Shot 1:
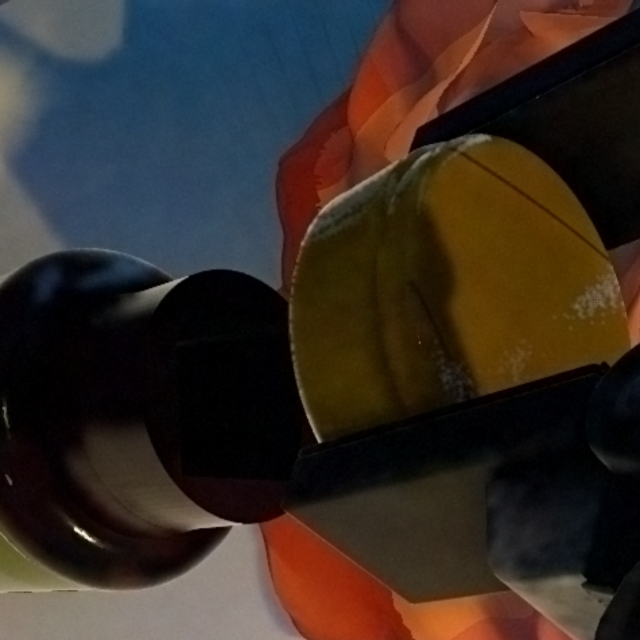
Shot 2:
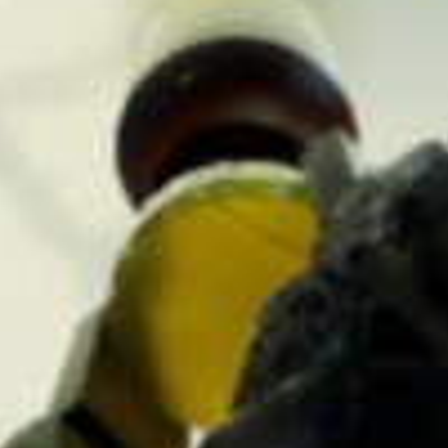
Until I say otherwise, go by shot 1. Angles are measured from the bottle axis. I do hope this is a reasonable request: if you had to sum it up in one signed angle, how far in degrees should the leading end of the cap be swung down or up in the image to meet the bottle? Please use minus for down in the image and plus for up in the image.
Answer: +6°
